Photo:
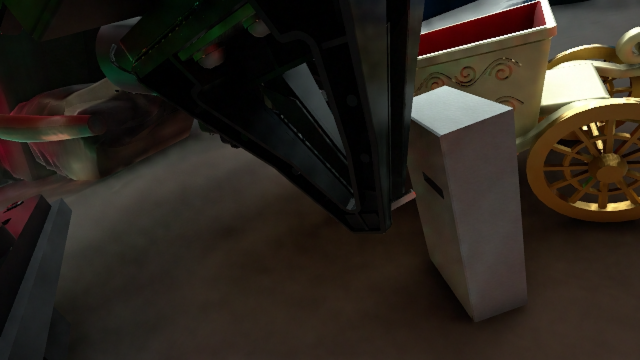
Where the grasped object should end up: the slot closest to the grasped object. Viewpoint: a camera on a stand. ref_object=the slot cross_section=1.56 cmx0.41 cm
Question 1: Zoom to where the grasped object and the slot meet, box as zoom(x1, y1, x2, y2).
zoom(380, 130, 480, 230)
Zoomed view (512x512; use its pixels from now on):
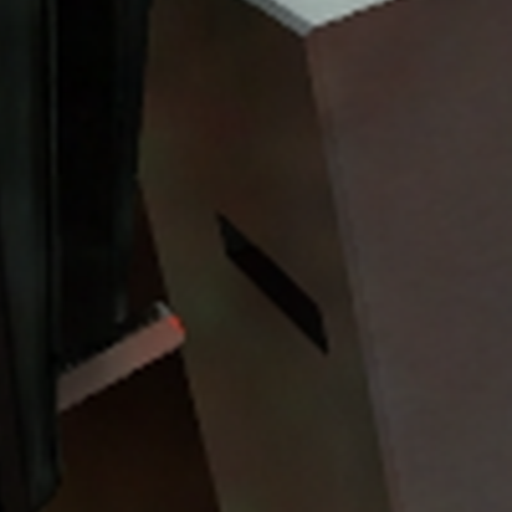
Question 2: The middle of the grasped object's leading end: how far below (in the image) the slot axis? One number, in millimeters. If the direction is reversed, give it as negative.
0.3
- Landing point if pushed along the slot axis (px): (271, 283)
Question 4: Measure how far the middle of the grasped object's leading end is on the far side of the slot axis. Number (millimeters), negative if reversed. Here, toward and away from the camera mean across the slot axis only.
0.0
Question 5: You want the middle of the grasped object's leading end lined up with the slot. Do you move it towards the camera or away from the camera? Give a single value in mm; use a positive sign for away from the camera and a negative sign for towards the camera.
0.0
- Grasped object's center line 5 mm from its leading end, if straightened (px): (102, 345)
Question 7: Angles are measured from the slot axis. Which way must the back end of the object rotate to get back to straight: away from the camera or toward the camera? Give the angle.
Toward the camera, 11°
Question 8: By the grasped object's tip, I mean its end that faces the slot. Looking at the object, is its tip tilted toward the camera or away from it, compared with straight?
toward
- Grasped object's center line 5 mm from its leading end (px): (106, 357)
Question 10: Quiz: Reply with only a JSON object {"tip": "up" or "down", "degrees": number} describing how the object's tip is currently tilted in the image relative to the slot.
{"tip": "up", "degrees": 9}
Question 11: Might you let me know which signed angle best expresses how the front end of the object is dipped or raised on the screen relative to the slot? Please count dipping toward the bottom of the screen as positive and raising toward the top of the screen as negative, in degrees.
-9°
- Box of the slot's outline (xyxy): [217, 211, 328, 357]
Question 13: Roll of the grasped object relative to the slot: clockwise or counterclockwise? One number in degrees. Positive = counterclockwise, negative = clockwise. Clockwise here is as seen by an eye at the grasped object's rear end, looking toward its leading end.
9
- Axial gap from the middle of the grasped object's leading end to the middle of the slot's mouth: 6.8 mm
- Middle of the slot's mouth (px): (269, 279)
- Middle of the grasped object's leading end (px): (174, 319)
